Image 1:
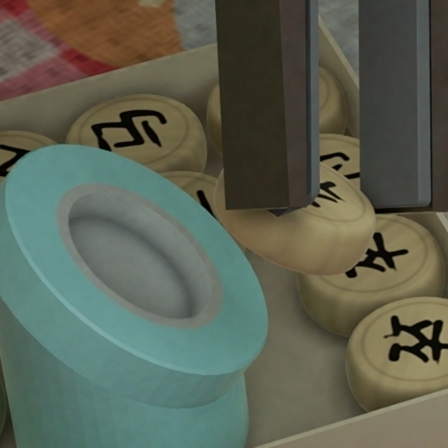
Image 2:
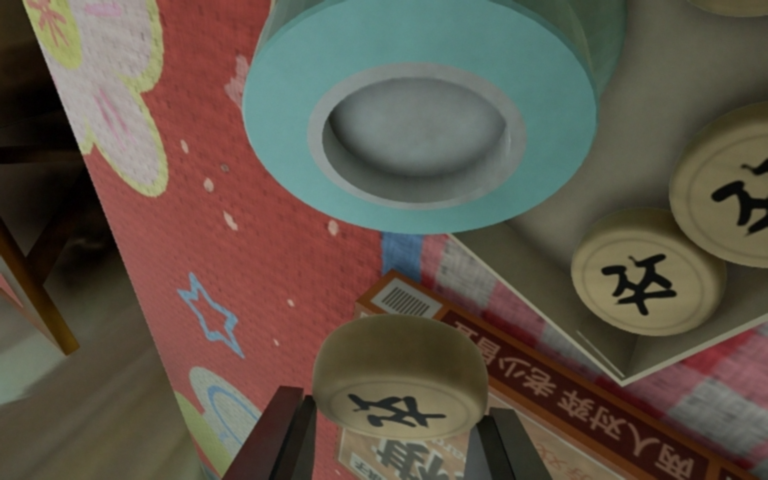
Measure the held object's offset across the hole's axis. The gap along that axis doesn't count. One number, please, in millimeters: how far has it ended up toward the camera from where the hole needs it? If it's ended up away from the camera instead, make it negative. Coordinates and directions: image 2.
-20.4 mm

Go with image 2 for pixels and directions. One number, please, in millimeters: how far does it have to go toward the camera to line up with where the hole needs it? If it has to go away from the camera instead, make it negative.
+20.4 mm

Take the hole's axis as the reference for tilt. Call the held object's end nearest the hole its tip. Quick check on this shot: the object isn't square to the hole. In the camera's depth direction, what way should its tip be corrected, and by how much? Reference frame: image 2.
Toward the camera, 13°

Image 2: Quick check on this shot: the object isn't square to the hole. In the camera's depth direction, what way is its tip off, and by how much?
Away from the camera, 13°
